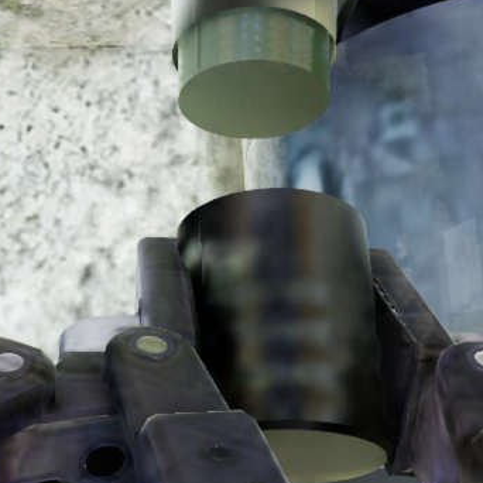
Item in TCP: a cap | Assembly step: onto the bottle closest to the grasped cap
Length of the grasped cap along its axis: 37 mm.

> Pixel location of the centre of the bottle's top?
(252, 102)
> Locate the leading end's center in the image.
(269, 235)
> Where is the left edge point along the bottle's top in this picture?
(177, 103)
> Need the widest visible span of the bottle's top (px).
153 px
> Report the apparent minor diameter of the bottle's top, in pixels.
80 px
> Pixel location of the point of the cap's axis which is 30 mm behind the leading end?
(281, 410)
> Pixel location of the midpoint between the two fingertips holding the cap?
(257, 292)
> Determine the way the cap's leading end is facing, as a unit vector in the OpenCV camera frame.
[0.06, -0.85, 0.52]
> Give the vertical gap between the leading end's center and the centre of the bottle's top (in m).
0.029 m
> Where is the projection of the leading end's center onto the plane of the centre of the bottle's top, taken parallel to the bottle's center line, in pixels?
(268, 89)
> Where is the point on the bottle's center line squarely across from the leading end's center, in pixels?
(252, 245)
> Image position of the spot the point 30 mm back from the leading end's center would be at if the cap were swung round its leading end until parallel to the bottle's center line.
(270, 414)
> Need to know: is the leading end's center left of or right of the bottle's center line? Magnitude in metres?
Right, 0.003 m
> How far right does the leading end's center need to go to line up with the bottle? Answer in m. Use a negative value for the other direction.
-0.003
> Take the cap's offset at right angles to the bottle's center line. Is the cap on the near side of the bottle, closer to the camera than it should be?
Yes
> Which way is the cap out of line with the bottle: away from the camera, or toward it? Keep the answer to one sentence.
It is out of line toward the camera.
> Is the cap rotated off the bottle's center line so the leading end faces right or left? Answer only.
Left
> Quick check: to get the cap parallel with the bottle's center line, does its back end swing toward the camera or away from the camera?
Away
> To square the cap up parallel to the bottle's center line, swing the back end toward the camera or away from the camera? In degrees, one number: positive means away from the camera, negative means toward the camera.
4
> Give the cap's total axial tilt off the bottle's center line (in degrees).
5°
